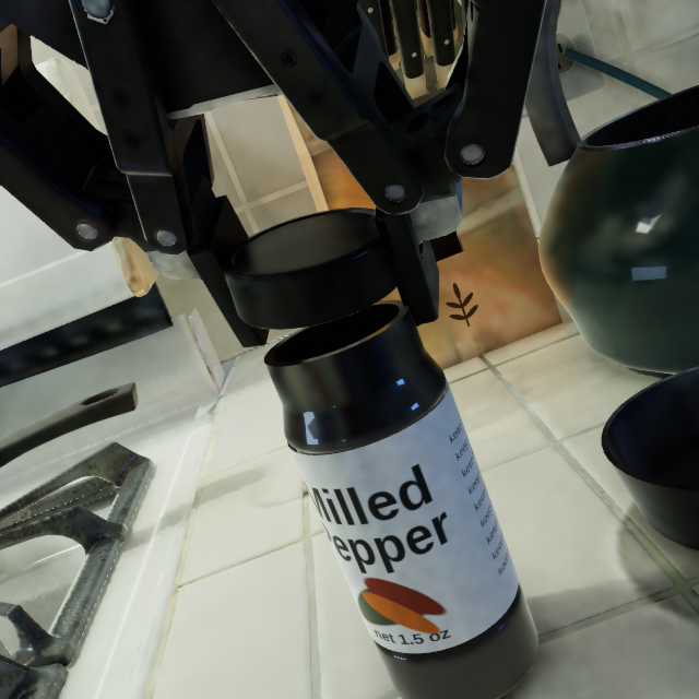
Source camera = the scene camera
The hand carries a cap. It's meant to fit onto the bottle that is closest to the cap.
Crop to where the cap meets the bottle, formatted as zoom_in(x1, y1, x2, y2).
zoom_in(200, 180, 510, 490)
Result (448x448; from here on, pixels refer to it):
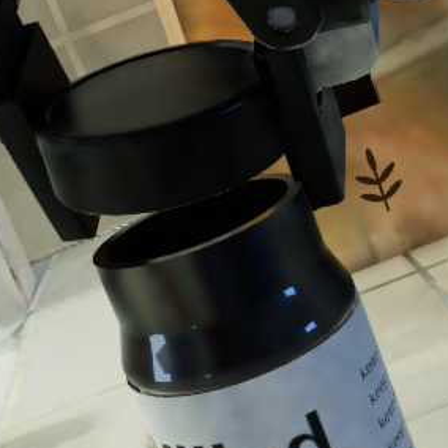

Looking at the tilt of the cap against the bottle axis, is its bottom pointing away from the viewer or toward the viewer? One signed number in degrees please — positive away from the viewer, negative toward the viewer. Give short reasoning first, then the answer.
If it were straight, the cap would be seen about 79° from end-on
It's seen about 69° from end-on
Its top leans 79 - 69 = 10° toward the viewer, so its bottom points away from the viewer
Answer: 10

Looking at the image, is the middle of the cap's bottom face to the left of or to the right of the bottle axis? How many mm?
0.5 mm right

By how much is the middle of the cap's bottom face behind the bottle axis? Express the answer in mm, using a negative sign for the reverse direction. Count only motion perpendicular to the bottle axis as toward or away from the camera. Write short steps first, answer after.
Bottom at (175, 157), bottle at (196, 218)
Gap along the axis ≈ 10.7 mm
Pushed straight on, it lands at (196, 211)
Its miss has a component of 6.8 px away from the viewer
Scale that way ≈ 1.33 px/mm
Offset = 6.8 / 1.33 = 5.1 mm
Answer: 5.1
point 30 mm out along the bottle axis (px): (133, 59)
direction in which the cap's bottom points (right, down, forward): [0.24, 0.87, 0.44]
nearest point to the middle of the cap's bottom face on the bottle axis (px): (174, 163)
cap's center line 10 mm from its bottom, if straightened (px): (154, 105)
